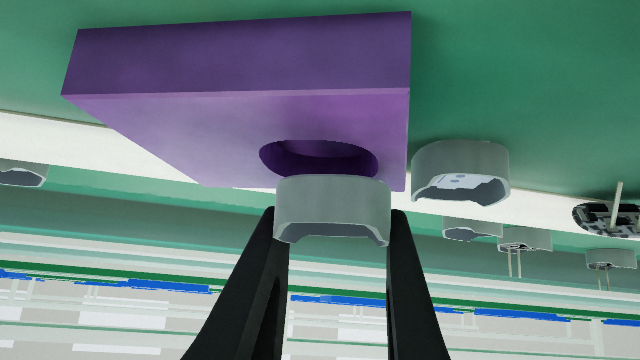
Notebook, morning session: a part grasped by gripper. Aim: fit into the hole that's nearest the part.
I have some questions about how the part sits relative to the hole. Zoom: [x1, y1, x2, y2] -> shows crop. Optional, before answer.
[170, 70, 460, 360]
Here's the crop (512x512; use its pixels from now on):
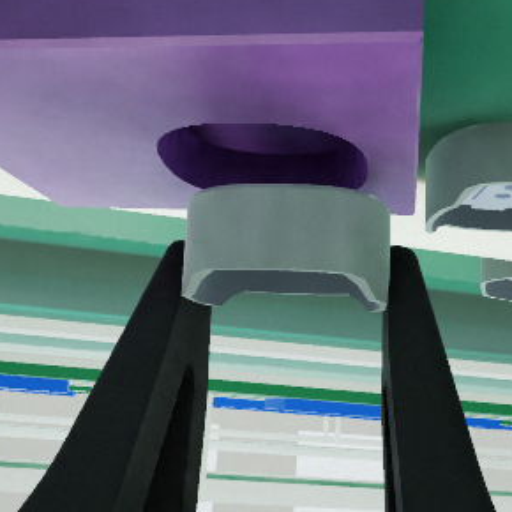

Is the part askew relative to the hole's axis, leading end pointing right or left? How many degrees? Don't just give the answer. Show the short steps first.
Leading end at (290, 209)
10 mm back along its center line: (287, 287)
If it were straight, that would be at (285, 286)
The difference has a component of 2.3 px right
At about 8.02 px/mm, that's 2.3 / 8.02 = 0.3 mm
Its back end leans asin(0.3 / 10) = 2° that way, so its leading end points left
=> Left, 2°

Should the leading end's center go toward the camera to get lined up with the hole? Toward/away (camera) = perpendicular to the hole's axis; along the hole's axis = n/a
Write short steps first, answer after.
Leading end at (290, 209), hole at (264, 167)
Gap along the axis ≈ 4.8 mm
Pushed straight in, it lands at (293, 173)
Its miss has a component of 4.3 px away from the camera
Scale that way ≈ 2.42 px/mm
Offset = 4.3 / 2.42 = 1.8 mm
=> Yes

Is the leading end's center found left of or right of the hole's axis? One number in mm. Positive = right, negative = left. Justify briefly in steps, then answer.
Leading end at (290, 209), hole at (264, 167)
Gap along the axis ≈ 4.8 mm
Pushed straight in, it lands at (293, 173)
Its miss has a component of 29.1 px right
Scale that way ≈ 7.77 px/mm
Offset = 29.1 / 7.77 = 3.7 mm
=> 3.7

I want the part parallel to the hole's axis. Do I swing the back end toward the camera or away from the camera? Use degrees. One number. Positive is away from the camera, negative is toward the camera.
-4

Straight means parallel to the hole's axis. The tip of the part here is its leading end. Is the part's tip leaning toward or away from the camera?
It's leaning toward the camera.

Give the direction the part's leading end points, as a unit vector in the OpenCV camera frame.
[0.05, -0.97, 0.22]

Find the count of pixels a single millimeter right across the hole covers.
7.8

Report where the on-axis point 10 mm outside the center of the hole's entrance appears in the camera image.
(258, 243)
